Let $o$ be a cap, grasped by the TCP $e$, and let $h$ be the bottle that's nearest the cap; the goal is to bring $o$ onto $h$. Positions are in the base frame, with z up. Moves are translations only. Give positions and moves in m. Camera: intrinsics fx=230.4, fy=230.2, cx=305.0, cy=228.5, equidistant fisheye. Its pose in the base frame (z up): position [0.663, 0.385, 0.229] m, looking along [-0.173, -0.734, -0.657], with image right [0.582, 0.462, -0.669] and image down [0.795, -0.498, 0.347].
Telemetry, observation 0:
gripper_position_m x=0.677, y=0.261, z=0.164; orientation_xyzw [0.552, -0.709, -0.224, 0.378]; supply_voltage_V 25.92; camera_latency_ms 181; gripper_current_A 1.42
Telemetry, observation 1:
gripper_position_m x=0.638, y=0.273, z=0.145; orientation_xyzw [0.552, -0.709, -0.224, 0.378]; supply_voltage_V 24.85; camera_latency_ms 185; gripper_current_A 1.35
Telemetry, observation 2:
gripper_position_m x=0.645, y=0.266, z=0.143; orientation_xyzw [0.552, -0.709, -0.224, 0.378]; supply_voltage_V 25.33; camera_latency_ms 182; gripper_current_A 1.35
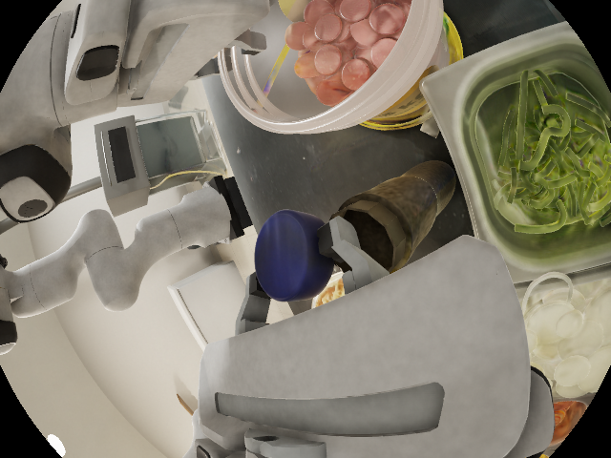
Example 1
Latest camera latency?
182 ms

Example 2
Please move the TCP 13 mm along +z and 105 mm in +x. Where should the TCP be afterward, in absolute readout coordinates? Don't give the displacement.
x=0.750, y=0.266, z=0.156

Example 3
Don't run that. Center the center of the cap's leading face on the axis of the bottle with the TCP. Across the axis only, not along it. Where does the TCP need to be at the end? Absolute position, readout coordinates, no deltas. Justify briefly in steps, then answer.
Now at x=0.645, y=0.266, z=0.143
Move by x=0.017, y=0.030, z=0.000
x: 0.645 + 0.017 = 0.662
y: 0.266 + 0.030 = 0.296
z: 0.143 + 0.000 = 0.143
=> x=0.662, y=0.296, z=0.143
